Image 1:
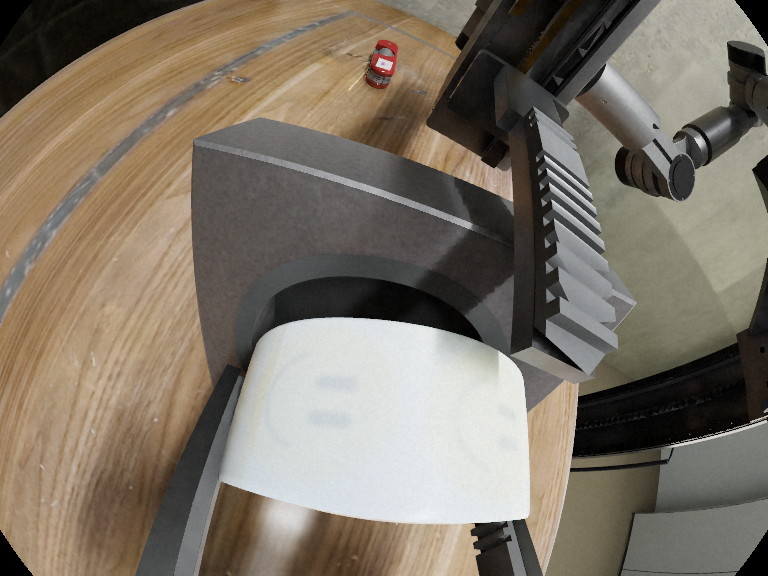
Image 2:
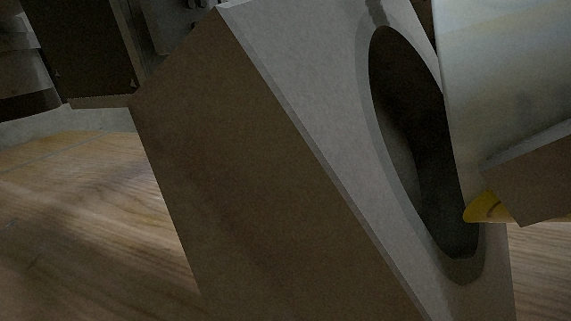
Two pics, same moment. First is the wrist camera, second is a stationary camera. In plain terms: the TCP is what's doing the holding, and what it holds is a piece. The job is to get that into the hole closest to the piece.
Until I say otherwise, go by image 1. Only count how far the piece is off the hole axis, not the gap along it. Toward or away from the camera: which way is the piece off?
Toward the camera
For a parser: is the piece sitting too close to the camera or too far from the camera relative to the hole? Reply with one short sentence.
It is too close to the camera.
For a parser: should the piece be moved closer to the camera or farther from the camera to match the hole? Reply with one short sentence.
It should be moved farther from the camera.
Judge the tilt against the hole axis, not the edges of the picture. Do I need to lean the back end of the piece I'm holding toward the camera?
Yes.
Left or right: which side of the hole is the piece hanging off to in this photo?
right
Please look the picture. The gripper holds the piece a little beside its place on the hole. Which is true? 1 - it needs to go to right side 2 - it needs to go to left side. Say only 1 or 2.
2
